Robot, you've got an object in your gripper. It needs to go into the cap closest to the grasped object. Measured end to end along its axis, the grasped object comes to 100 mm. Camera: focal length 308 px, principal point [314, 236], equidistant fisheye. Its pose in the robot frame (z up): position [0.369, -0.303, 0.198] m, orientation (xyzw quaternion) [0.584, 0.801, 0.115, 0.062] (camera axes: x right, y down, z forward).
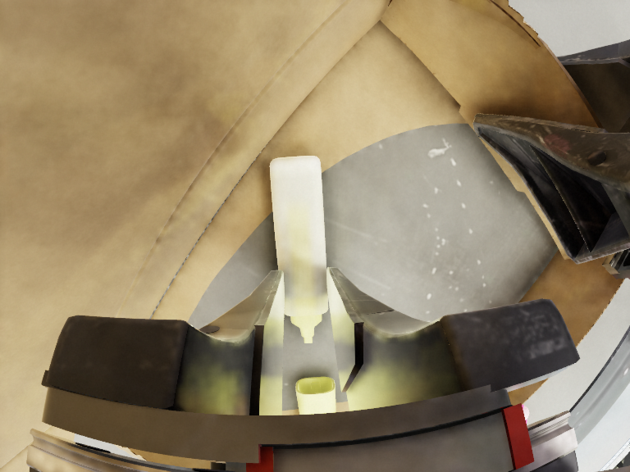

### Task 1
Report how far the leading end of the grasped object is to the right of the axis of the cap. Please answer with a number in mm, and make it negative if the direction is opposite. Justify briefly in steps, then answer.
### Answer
Leading end at [308, 342], cap at [315, 385]
Gap along the axis ≈ 30.8 mm
Pushed straight in, it lands at [312, 382]
Its miss has a component of 2.8 px left
Scale that way ≈ 1.65 px/mm
Offset = 2.8 / 1.65 = 1.7 mm
=> -1.7
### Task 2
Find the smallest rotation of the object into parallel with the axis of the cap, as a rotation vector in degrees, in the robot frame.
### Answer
[1, -3, 1]
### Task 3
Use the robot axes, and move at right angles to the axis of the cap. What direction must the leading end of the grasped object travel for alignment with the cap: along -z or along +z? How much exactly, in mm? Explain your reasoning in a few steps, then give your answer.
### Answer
Move right ≈ 1.7 mm, along [-0.37, 0.93, -0.03]
Move to the far side ≈ -2.9 mm, along [0.01, -0.03, -1.00]
z: 1.7 × -0.03 + -2.9 × -1.0 = 2.8 mm
=> +z, 2.8 mm
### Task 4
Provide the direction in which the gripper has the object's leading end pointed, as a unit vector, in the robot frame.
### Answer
[0.93, 0.36, -0.05]
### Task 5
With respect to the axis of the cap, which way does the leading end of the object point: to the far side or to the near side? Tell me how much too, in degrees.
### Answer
Far side, 3°
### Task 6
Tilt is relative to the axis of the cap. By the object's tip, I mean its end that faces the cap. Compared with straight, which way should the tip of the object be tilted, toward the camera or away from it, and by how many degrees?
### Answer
Toward the camera, 3°
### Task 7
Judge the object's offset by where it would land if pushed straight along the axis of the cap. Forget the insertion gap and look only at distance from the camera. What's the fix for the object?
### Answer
Move it toward the camera.
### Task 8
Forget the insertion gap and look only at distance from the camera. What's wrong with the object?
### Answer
Too far from the camera.
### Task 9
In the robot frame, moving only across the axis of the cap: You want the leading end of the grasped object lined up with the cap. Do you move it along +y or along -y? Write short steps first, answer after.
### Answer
Move right ≈ 1.7 mm, along [-0.37, 0.93, -0.03]
Move to the far side ≈ -2.9 mm, along [0.01, -0.03, -1.00]
y: 1.7 × 0.93 + -2.9 × -0.03 = 1.7 mm
=> +y
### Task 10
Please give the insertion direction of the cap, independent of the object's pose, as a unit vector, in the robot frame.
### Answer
[0.93, 0.37, 0.00]
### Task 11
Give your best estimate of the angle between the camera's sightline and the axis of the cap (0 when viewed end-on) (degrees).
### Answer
47°
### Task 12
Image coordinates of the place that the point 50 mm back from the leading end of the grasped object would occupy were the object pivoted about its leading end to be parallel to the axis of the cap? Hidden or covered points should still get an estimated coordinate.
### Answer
[300, 259]
